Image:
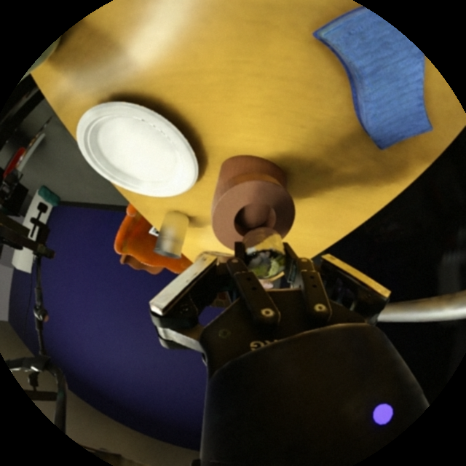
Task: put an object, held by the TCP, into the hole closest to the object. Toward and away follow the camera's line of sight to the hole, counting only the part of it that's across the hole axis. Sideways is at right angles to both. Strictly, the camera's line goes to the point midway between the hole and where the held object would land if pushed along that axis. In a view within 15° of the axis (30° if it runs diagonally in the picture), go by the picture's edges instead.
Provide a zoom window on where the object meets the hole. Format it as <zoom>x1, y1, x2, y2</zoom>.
<zoom>200, 180, 300, 280</zoom>
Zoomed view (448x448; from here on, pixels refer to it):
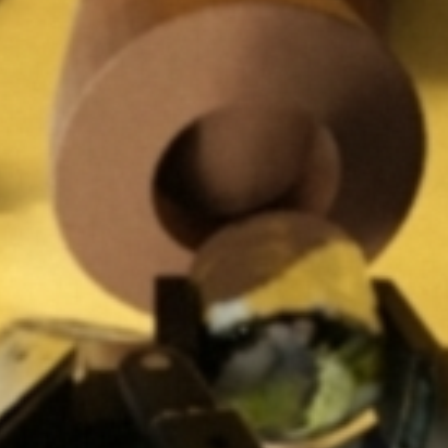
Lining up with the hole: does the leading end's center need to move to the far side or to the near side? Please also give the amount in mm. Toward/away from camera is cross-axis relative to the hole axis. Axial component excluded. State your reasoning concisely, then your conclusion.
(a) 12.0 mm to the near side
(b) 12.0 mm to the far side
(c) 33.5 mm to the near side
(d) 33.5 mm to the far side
Leading end at [276, 283], hole at [247, 185]
Gap along the axis ≈ 20.8 mm
Pushed straight in, it lands at [254, 227]
Its miss has a component of 41.4 px to the far side
Scale that way ≈ 3.45 px/mm
Offset = 41.4 / 3.45 = 12.0 mm
So: a
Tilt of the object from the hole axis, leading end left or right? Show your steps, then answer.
Leading end at [276, 283]
30 mm back along its center line: [290, 387]
If it were straight, that would be at [312, 385]
The difference has a component of 21.2 px left
At about 5.33 px/mm, that's 21.2 / 5.33 = 4.0 mm
Its tail end leans asin(4.0 / 30) = 8° that way, so its leading end points right
So: Right
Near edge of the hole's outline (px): [216, 107]
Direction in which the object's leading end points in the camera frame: [0.03, -0.61, 0.80]
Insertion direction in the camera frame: [-0.11, -0.60, 0.79]
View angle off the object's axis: 41 degrees
